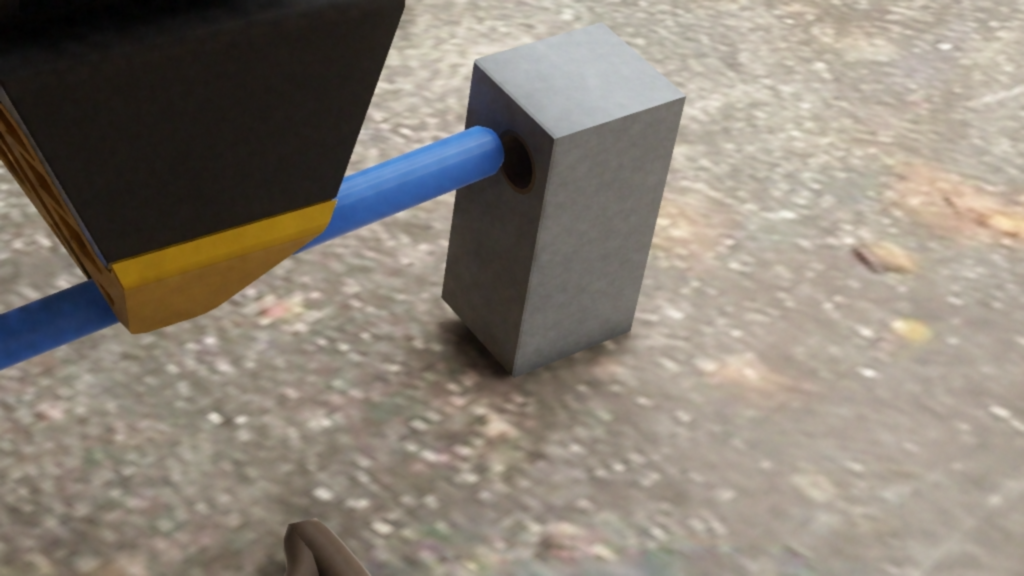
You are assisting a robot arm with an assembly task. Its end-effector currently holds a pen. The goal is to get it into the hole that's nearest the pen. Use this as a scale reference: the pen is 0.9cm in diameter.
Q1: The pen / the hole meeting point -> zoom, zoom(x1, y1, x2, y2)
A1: zoom(350, 20, 600, 270)
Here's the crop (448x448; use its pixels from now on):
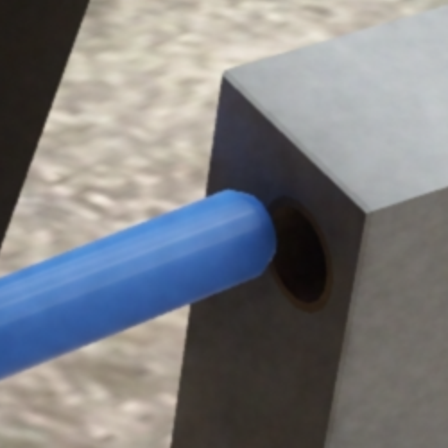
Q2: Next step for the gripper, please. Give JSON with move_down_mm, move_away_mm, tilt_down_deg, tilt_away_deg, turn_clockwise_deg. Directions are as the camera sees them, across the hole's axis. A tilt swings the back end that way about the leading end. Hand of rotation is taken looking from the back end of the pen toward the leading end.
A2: {"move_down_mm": 3.8, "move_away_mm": -1.9, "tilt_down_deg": -3, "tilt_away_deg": -3, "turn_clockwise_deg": 0}
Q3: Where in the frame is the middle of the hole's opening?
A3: (297, 254)
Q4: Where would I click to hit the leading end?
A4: (256, 227)
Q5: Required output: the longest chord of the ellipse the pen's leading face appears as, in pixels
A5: 87 px
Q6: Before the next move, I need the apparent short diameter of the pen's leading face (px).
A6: 40 px
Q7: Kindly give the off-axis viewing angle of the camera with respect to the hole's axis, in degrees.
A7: 58.9 degrees
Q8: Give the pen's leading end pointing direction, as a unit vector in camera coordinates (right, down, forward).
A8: [0.82, -0.36, 0.45]
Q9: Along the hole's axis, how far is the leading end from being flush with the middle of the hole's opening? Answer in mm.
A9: 2.4 mm
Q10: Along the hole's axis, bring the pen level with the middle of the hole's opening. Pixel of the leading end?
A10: (276, 220)
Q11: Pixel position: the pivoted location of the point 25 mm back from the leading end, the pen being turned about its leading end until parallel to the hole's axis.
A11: (40, 296)
